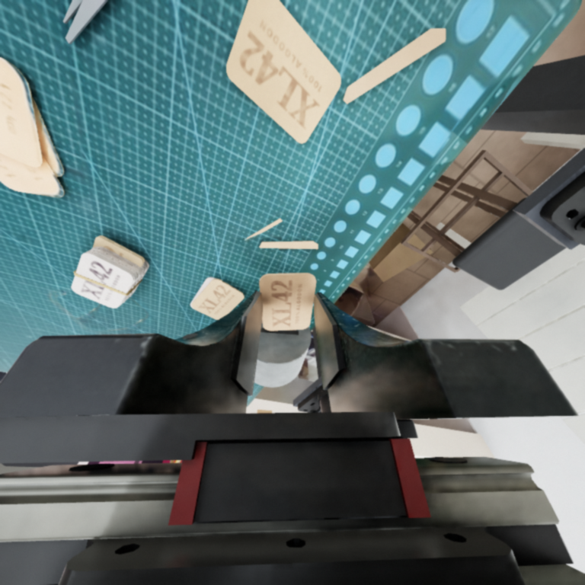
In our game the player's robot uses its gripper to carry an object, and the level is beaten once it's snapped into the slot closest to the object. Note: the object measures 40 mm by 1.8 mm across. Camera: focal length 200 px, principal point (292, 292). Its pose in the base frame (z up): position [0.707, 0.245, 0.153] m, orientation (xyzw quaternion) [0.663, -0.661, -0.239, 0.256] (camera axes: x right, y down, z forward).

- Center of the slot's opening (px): (276, 331)
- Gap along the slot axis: 17 mm
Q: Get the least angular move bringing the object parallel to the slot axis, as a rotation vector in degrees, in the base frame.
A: [0, 0, -7]
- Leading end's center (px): (286, 329)
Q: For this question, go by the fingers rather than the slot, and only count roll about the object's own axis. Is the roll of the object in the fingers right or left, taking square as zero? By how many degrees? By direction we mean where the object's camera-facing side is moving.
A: Right, 4 deg
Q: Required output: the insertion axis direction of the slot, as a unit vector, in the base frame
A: [-0.99, 0.14, 0.00]
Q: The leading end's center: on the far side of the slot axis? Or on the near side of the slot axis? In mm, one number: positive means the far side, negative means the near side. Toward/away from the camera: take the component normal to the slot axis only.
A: -9
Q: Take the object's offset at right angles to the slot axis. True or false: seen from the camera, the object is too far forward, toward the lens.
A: True
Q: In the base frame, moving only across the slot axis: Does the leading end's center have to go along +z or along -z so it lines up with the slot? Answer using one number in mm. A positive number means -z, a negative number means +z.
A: 10
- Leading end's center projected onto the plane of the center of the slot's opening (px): (284, 340)
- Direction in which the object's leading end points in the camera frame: [-0.04, 0.76, 0.65]
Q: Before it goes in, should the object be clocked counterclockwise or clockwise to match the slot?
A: clockwise
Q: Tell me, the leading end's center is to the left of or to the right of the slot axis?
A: Right
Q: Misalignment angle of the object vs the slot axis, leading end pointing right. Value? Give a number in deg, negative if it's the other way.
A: 7
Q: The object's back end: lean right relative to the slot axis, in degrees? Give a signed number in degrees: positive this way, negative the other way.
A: -7
